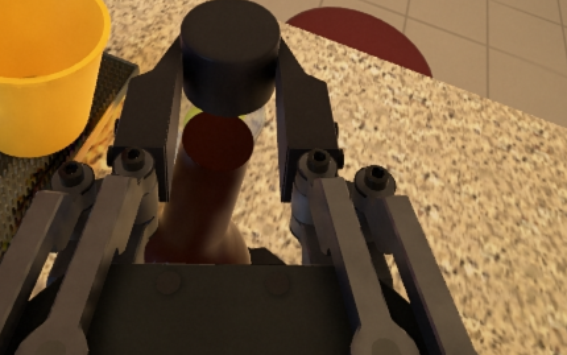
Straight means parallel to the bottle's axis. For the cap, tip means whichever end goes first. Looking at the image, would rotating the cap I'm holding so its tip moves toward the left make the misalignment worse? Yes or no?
No

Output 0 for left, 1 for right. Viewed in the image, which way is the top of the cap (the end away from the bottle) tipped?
0

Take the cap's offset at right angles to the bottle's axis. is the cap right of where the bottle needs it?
no

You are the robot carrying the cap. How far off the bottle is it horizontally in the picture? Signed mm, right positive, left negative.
-2.1 mm

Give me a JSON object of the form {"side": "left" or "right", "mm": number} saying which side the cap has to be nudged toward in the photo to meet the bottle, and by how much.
{"side": "right", "mm": 2.1}

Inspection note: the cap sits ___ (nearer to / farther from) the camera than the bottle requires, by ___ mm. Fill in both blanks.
Nearer to, 4.3 mm

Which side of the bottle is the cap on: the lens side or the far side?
the lens side
